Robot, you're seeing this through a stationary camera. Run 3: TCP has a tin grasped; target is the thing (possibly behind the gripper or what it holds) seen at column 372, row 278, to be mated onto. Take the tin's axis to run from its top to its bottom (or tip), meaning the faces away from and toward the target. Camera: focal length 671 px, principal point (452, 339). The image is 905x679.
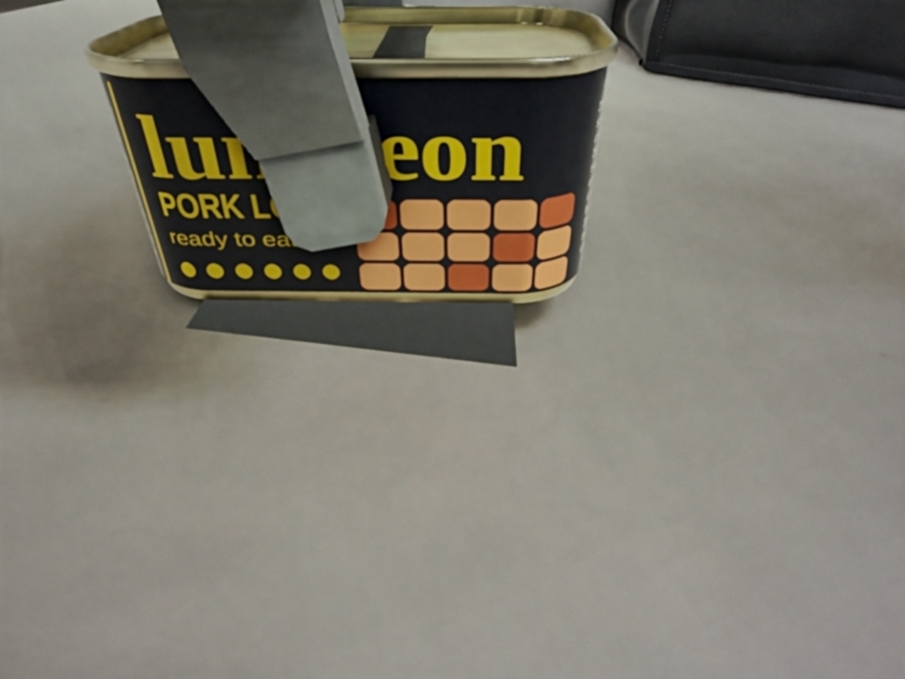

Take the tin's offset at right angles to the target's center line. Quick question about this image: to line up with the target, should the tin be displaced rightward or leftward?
It should be displaced leftward.
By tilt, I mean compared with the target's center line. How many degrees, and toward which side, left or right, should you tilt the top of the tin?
8 degrees, right
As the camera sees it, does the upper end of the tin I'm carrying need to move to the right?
Yes
